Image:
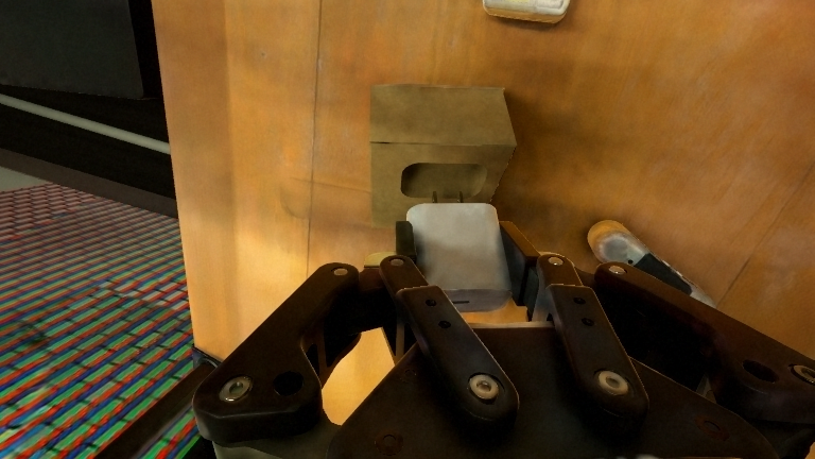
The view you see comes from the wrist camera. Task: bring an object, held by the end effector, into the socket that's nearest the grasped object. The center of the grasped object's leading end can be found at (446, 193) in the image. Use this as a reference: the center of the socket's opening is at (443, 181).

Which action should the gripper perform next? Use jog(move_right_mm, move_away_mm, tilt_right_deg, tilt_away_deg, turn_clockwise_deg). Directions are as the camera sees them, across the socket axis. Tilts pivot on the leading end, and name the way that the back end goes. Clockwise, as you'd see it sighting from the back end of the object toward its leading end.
jog(-1.2, 0.4, 0, 2, 2)
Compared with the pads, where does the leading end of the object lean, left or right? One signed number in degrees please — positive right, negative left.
0
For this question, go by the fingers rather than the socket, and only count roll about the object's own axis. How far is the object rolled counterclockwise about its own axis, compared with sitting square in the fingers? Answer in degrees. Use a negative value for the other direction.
1
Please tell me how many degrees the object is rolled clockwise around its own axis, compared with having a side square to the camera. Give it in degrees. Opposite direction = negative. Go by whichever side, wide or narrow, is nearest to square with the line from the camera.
12
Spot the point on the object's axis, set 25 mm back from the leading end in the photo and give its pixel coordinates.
(451, 235)
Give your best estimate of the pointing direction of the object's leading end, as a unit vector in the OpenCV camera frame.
[-0.04, -0.84, 0.54]
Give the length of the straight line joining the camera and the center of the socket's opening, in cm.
18.5 cm
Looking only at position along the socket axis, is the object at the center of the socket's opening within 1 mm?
No
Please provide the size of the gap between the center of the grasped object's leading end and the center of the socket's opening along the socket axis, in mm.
7.8
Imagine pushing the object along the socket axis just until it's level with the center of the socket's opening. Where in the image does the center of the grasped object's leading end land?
(445, 181)
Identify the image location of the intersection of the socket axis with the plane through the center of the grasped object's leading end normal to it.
(444, 194)
